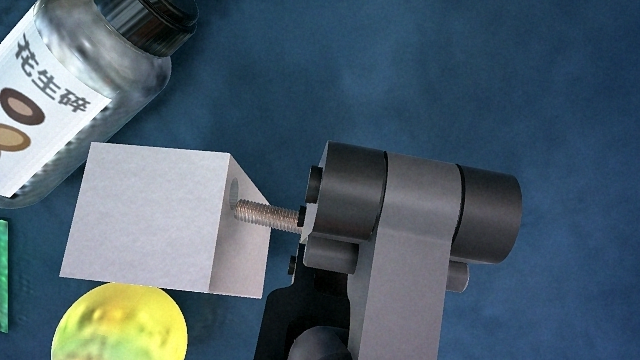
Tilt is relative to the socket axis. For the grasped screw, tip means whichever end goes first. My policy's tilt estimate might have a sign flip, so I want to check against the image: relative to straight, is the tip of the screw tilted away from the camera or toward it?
The tip is tilted toward the camera.
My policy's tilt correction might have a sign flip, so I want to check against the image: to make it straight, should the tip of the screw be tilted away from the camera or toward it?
The tip should be tilted away from the camera.
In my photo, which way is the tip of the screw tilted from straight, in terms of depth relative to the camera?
Toward the camera
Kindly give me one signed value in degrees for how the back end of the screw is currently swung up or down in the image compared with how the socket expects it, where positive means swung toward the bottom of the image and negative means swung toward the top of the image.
+7°
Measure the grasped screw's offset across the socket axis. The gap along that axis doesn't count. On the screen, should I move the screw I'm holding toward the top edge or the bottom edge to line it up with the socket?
top
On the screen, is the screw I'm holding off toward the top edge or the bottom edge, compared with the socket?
bottom
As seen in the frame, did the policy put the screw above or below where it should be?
Below
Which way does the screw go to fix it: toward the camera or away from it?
Away from the camera, 5.6 mm.
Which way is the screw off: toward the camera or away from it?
Toward the camera, 5.6 mm.
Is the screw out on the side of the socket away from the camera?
No
